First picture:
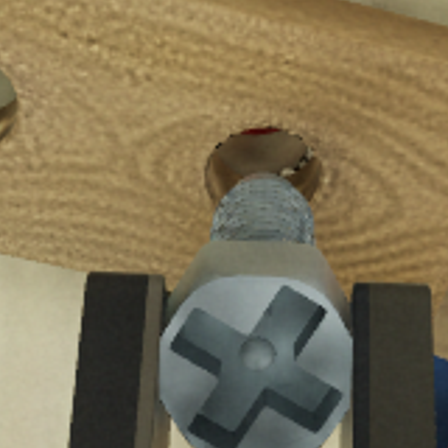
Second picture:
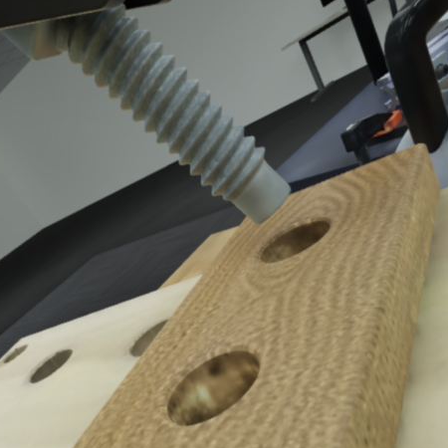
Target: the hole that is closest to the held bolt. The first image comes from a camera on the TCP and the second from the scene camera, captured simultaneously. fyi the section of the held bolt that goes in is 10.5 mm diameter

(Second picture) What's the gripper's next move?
Swing the held bolt's rear end 17.9° right and 3.9° to the near side, pivoting on its leading end. Then guide it straight in.
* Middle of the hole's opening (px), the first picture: (263, 177)
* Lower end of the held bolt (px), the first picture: (264, 206)
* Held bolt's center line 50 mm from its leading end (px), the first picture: (257, 361)
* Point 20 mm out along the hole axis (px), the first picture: (262, 277)
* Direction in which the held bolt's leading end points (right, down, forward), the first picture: [0.01, -0.31, 0.95]
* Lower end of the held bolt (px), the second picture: (274, 207)
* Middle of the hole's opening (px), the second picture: (293, 239)
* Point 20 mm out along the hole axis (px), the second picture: (239, 133)
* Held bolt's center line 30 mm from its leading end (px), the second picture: (137, 73)
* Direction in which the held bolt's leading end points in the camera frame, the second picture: [0.74, 0.62, 0.26]
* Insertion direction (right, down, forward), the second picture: [0.50, 0.76, 0.41]
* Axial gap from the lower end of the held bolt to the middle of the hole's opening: 6.7 mm
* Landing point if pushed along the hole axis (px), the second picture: (291, 240)
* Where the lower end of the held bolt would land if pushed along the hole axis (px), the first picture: (264, 175)
